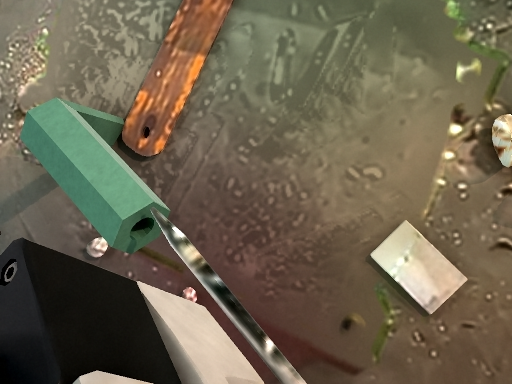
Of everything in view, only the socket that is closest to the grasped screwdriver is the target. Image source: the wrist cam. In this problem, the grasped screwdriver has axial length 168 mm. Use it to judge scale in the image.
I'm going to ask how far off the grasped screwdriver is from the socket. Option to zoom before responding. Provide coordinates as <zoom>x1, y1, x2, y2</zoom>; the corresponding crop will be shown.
<zoom>100, 140, 230, 270</zoom>
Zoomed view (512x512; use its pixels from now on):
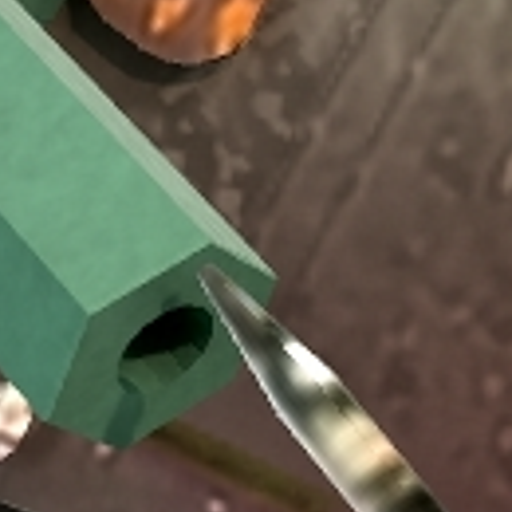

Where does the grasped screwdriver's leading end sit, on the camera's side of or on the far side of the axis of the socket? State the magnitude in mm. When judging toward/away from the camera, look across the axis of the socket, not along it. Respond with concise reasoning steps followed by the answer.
Leading end at (205, 269), socket at (165, 349)
Gap along the axis ≈ 2.3 mm
Pushed straight in, it lands at (188, 251)
Its miss has a component of 58.1 px towards the camera
Scale that way ≈ 6.67 px/mm
Offset = 58.1 / 6.67 = 8.7 mm
Answer: camera's side, 8.7 mm

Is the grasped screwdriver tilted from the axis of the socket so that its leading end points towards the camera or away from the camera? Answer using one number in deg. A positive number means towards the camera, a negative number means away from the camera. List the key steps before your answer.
If it were straight, the grasped screwdriver would be seen about 57° from end-on
It's seen about 64° from end-on
Its tail end leans 64 - 57 = 7° away from the camera, so its leading end points towards the camera
Answer: 7
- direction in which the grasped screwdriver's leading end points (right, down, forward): [-0.63, -0.69, 0.36]
